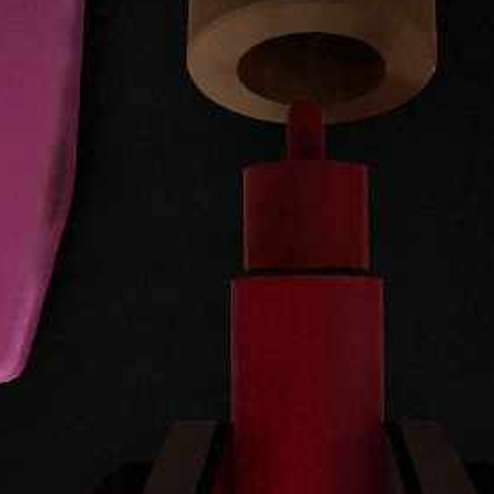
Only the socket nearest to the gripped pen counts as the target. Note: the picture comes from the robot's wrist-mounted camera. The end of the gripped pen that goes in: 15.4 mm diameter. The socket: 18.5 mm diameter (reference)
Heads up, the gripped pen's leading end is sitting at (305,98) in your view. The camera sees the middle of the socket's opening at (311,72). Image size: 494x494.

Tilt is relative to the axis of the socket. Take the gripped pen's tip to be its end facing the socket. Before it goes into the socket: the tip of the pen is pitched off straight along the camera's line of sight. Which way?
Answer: Toward the lens
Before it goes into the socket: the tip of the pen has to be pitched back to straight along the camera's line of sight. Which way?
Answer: Away from the lens
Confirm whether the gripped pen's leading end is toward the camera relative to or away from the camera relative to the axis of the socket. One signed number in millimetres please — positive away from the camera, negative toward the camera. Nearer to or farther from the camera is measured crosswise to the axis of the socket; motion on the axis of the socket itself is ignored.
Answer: 1.4
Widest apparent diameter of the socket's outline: 150 px
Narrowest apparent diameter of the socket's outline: 74 px
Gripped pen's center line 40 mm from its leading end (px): (307,424)
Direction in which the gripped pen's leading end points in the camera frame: [-0.01, -1.00, 0.02]
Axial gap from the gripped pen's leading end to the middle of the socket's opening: 2.8 mm
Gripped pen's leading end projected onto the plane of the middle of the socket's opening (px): (305,78)
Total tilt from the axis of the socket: 12°
